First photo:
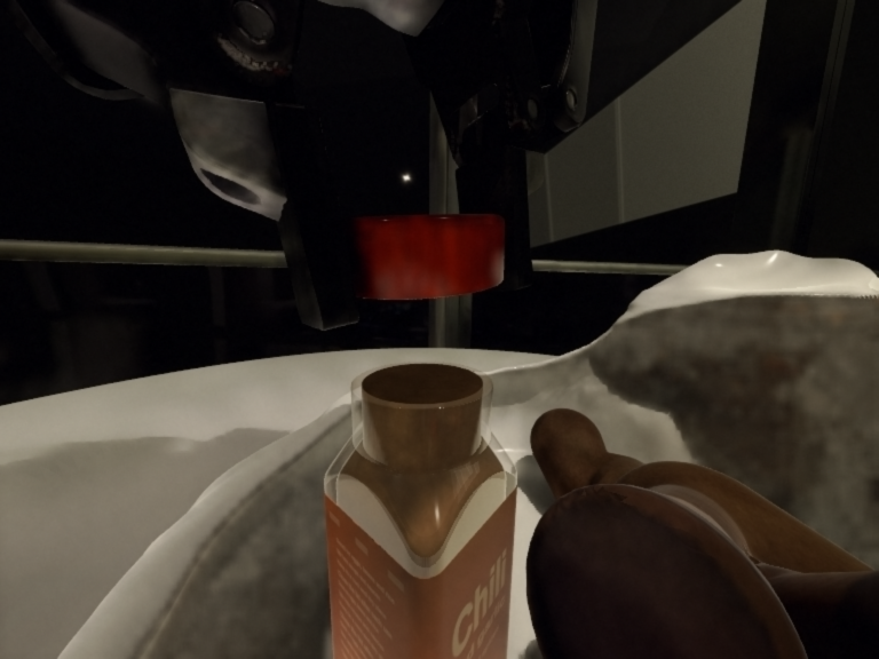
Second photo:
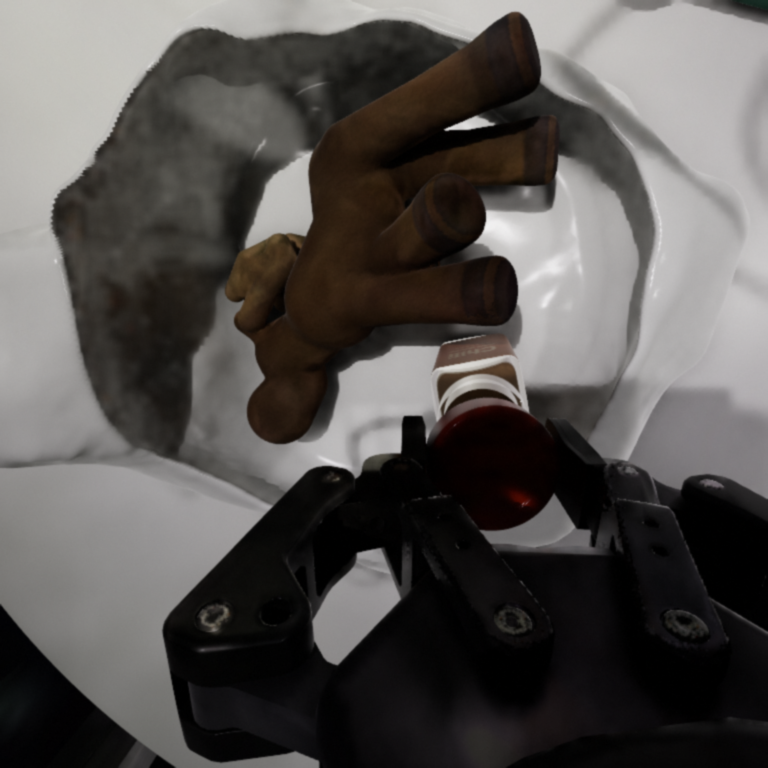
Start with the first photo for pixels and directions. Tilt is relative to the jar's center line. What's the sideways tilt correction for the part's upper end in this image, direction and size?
Right, 3°

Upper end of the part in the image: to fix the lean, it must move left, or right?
right

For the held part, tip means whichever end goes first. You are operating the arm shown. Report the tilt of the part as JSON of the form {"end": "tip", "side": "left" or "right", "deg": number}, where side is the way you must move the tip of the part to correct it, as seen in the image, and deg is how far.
{"end": "tip", "side": "left", "deg": 3}

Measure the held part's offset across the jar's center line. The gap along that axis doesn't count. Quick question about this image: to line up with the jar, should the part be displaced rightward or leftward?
It should be displaced rightward.

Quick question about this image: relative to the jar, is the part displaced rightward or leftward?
It's displaced leftward.

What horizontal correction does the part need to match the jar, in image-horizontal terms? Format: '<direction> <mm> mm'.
right 1.5 mm

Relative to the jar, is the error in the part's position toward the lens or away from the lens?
Away from the lens

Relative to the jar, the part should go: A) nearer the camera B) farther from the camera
A

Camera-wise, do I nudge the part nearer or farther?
nearer

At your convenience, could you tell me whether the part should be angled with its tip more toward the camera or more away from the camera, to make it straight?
Toward

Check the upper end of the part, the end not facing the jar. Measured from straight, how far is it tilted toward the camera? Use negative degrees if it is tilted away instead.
10°
